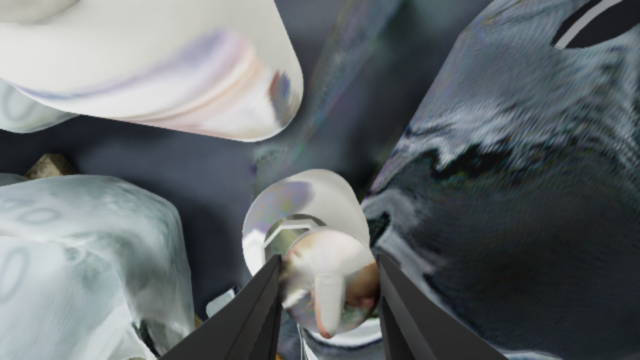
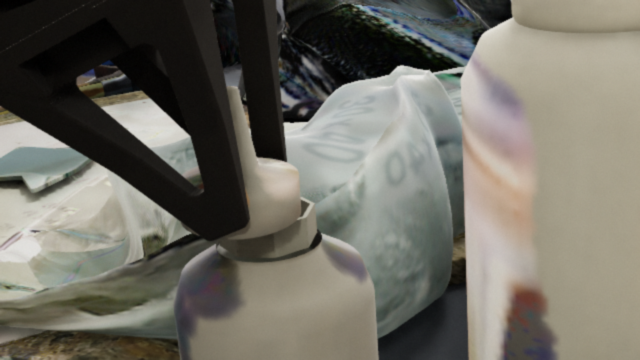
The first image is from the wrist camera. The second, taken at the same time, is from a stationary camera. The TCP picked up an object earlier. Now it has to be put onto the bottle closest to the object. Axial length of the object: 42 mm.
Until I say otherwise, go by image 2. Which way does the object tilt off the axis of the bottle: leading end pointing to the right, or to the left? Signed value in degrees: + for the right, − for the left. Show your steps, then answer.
Leading end at (241, 216)
30 mm back along its center line: (233, 123)
If it were straight, that would be at (230, 123)
The difference has a component of 2.3 px to the right
At about 3.38 px/mm, that's 2.3 / 3.38 = 0.7 mm
Its back end leans asin(0.7 / 30) = 1° that way, so its leading end points to the left
Answer: -1
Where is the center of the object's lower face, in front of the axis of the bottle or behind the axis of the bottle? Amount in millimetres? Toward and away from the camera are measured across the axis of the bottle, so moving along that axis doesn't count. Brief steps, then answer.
Image 2: leading end at (241, 216), bottle at (265, 209)
Image 1: leading end at (329, 271), bottle at (297, 260)
Let g be the gap along the axis, d the offset away from image 2's camera, and s the offset to the right in image 2
s ≈ -7.8 mm
In image 2 it looks -1.4 mm out along the axis: 0.93 g + 0.36 d = -1.4
In image 1 it looks 13.7 mm across the axis (right is positive): -0.74 d - 0.67 s = 13.7
Solving: g = 2.9 mm, d = -11.5 mm
Answer: In front, 11.5 mm
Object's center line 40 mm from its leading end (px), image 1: (327, 328)
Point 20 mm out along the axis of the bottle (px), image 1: (289, 281)
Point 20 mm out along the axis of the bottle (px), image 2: (259, 150)
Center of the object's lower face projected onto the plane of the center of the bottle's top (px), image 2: (242, 225)
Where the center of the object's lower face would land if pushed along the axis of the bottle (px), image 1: (329, 268)
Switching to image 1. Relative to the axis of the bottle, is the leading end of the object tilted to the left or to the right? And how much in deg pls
0°
